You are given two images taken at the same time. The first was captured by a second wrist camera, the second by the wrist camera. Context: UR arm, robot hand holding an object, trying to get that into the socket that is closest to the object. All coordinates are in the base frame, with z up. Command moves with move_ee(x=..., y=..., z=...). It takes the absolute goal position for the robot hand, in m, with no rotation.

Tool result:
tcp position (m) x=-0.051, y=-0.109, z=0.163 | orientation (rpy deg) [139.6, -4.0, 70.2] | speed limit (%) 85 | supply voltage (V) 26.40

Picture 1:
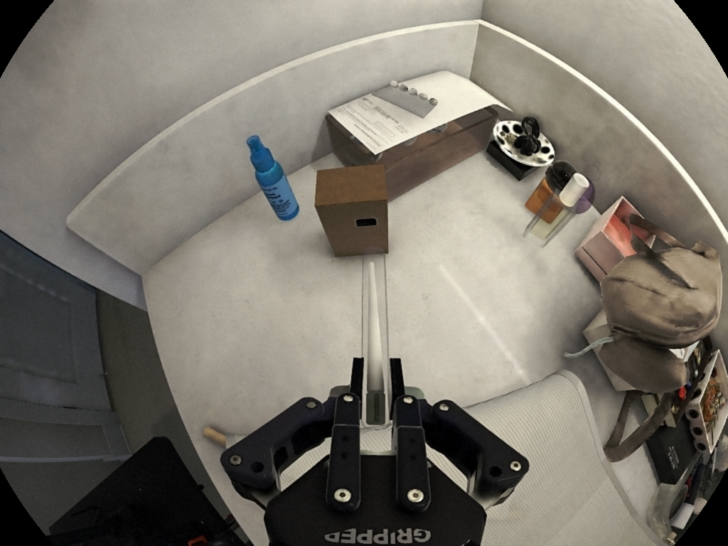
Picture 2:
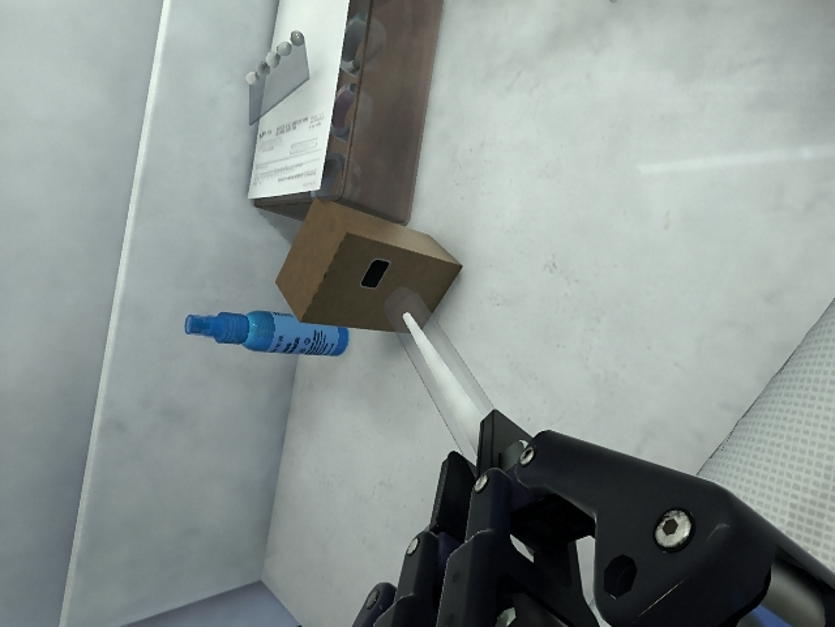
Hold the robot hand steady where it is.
move_ee(x=-0.051, y=-0.109, z=0.163)
